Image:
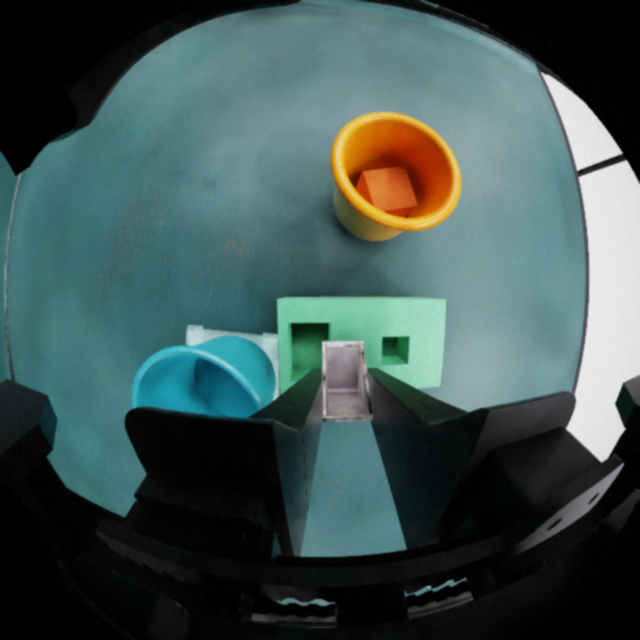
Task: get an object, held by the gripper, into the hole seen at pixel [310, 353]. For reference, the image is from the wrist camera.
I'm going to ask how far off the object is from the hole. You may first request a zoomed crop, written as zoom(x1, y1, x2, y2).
zoom(280, 280, 430, 430)
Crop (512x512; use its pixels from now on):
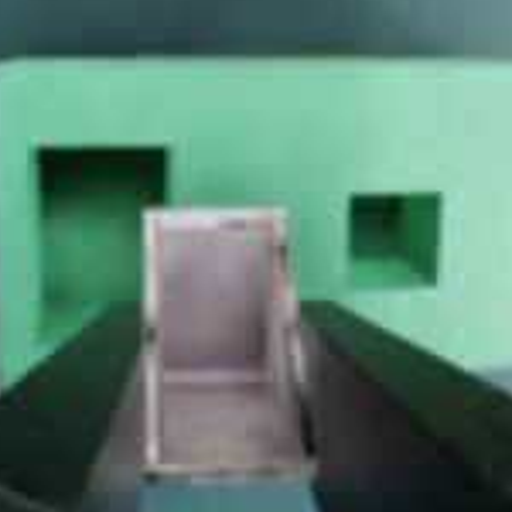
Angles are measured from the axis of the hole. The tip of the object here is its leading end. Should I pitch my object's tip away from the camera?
No.
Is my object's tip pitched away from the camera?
Yes.
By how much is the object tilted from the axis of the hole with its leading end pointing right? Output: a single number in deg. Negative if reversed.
2
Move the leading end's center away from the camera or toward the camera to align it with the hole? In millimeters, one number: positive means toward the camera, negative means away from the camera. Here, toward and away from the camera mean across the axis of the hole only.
9.8
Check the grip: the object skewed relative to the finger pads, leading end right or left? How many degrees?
0°
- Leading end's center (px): (212, 303)
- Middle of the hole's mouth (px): (102, 249)
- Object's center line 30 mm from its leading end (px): (234, 369)
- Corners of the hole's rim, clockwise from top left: (27, 146), (175, 145), (175, 346), (33, 347)
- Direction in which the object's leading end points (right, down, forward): [0.01, -0.04, 1.00]
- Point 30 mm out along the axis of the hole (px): (101, 315)
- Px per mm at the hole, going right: 7.3
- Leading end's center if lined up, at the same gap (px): (102, 255)
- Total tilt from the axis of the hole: 4°
